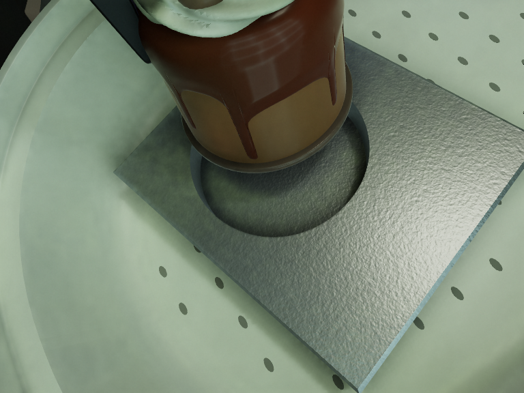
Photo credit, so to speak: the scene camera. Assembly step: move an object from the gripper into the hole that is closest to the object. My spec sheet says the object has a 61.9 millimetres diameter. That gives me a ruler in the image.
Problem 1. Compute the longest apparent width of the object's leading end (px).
173 px
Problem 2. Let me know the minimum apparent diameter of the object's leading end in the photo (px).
135 px
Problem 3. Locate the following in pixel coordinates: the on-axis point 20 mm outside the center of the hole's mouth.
[266, 118]
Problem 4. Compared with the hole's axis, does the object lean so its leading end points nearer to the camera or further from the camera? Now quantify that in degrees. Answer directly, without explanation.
Nearer, 5°
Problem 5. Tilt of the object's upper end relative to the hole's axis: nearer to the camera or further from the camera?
Further
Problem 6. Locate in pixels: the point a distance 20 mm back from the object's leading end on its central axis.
[251, 56]
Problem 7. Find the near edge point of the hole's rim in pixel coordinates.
[299, 233]
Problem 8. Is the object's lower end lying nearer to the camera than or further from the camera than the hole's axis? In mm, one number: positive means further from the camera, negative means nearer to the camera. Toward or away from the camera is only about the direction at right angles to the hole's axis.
+18.7
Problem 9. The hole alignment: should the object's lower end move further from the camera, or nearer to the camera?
Nearer
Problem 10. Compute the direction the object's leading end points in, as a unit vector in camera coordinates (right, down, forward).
[0.19, 0.41, 0.89]
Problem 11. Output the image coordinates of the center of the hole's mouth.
[275, 148]
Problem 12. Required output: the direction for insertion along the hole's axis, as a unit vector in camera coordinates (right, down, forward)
[0.17, 0.33, 0.93]
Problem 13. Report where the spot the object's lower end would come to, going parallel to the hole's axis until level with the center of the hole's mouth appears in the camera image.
[265, 104]
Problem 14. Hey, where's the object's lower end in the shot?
[264, 98]
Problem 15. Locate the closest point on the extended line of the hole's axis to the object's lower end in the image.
[274, 143]
